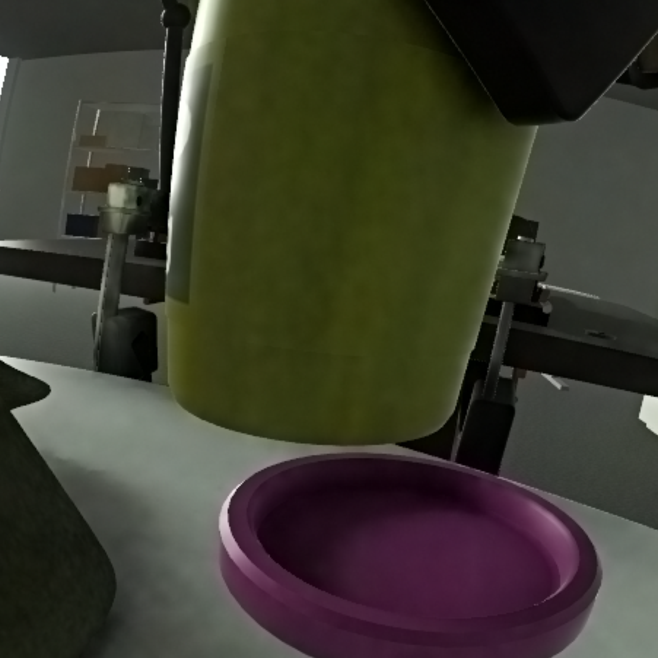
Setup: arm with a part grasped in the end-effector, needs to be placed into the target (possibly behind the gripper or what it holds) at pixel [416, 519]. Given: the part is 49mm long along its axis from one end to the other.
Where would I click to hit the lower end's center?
(311, 397)
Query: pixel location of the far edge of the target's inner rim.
(411, 462)
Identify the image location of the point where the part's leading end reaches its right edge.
(452, 415)
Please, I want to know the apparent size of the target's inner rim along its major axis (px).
326
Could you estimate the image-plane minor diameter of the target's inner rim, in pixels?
149
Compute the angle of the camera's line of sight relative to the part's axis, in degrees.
75
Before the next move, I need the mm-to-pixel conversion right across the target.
7.7
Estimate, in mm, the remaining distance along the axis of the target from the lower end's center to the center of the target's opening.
13.1 mm
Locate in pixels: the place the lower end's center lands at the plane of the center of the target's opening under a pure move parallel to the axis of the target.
(301, 489)
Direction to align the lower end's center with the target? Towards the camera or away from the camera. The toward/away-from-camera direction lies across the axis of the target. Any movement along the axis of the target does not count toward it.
towards
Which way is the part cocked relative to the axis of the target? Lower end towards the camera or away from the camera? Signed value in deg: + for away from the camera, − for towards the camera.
0
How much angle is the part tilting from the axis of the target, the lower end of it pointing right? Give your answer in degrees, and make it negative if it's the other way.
1
